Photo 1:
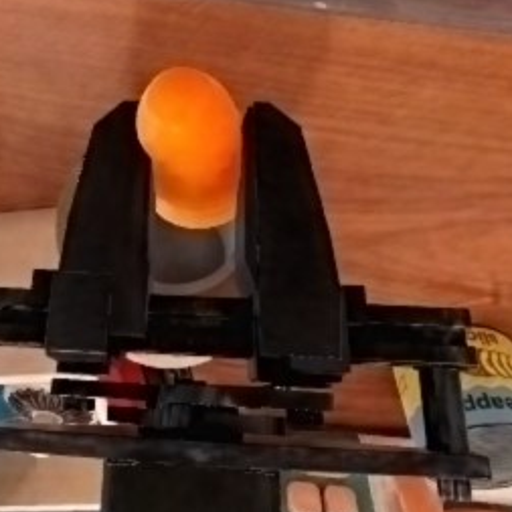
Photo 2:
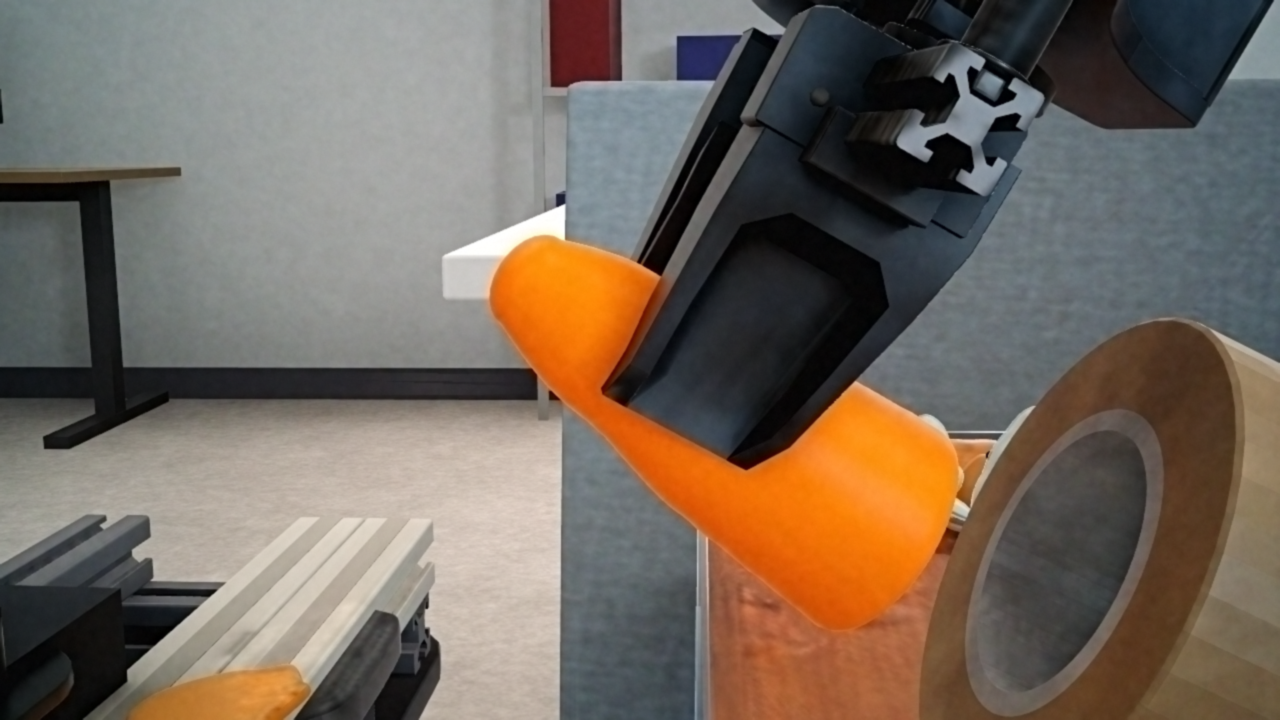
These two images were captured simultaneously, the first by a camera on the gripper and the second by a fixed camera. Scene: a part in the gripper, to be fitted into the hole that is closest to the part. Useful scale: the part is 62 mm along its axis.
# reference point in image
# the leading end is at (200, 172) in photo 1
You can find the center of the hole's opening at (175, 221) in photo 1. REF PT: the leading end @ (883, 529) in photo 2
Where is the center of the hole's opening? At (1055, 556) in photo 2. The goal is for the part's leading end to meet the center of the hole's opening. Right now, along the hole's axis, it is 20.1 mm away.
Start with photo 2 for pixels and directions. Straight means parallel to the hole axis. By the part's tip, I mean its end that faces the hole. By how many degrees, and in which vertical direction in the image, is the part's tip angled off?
6° down
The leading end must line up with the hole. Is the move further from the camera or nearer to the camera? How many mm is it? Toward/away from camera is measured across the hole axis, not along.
6.6 mm nearer
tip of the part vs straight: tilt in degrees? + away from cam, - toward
+10°
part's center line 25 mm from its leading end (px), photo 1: (191, 143)
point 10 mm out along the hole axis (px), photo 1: (176, 209)
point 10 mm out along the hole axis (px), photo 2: (987, 524)
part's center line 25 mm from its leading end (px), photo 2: (734, 436)
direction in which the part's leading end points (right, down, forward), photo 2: [0.82, 0.51, 0.26]
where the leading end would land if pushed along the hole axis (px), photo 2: (1015, 591)
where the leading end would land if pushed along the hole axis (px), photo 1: (195, 198)
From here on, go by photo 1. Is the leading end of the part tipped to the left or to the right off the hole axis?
right
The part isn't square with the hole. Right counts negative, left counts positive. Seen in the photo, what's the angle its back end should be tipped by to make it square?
-8°
